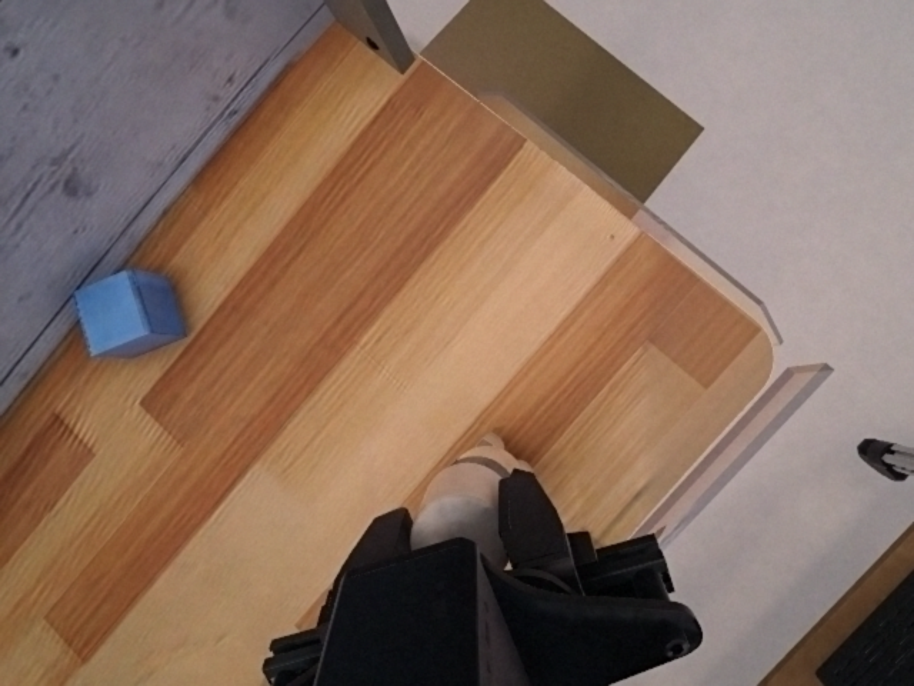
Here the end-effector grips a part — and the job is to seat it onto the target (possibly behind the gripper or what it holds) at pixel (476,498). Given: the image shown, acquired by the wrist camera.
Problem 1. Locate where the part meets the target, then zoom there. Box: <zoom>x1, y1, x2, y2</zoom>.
<zoom>390, 400, 580, 590</zoom>
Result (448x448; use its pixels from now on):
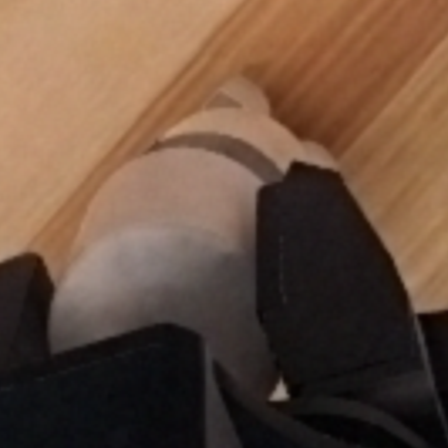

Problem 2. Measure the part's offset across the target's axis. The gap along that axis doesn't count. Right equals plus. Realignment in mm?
1.8 mm

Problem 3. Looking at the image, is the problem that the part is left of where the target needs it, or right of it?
It's left of it.

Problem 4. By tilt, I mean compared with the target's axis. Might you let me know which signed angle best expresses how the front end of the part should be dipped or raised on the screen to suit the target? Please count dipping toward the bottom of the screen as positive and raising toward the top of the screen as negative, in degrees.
+9.4°

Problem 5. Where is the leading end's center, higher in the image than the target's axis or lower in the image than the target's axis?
lower

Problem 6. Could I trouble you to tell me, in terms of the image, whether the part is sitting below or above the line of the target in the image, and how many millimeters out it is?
Below, 1.0 mm

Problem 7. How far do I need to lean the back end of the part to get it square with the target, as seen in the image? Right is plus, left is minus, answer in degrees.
-4.0°

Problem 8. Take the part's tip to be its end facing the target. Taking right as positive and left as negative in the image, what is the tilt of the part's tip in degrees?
-4.0°
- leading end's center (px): (186, 246)
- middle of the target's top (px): (204, 232)
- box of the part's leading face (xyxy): [82, 144, 291, 346]
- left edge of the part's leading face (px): (82, 245)
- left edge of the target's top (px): (104, 229)
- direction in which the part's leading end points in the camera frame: [0.09, -0.12, 0.99]
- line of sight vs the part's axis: 21.0°
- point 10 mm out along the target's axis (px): (194, 246)

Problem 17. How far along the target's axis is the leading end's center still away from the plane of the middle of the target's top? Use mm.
Unclear when looking along the axis: probably 0 to 11 mm. A look from the side would help.
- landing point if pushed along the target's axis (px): (192, 239)
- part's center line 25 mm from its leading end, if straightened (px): (156, 286)
